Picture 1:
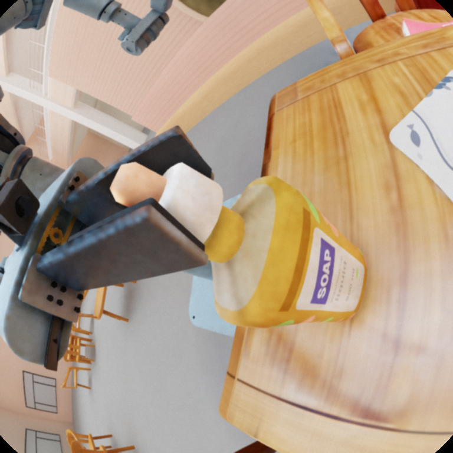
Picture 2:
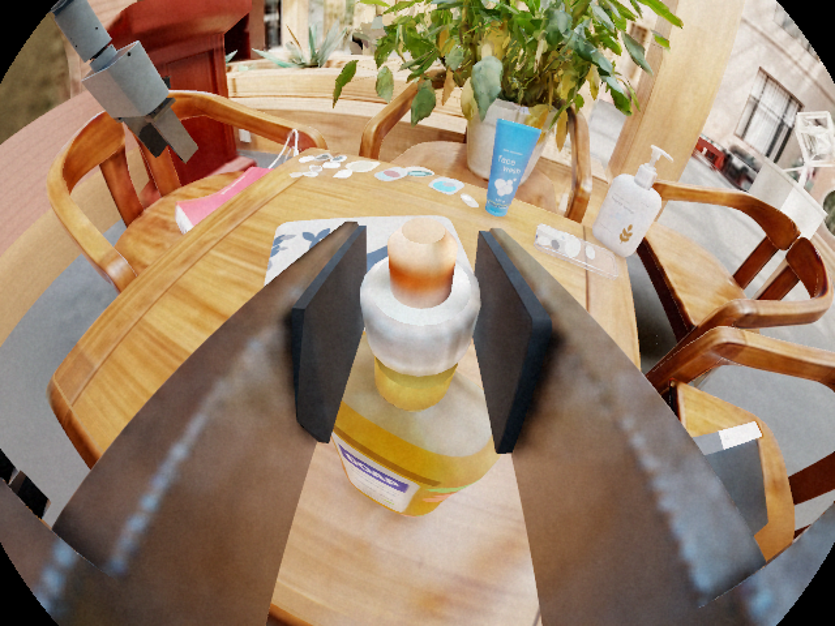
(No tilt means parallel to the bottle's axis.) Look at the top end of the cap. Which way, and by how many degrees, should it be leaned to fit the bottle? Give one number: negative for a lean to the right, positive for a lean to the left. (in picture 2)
-4°
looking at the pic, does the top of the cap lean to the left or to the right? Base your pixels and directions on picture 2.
left
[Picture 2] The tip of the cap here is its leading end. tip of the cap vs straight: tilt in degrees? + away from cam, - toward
+3°
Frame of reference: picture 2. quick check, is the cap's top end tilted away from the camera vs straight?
no
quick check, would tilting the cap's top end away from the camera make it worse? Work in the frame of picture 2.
no
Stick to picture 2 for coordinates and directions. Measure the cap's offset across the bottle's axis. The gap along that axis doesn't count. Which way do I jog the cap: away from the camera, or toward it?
toward
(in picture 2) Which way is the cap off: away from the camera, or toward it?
away
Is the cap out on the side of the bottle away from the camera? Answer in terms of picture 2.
Yes
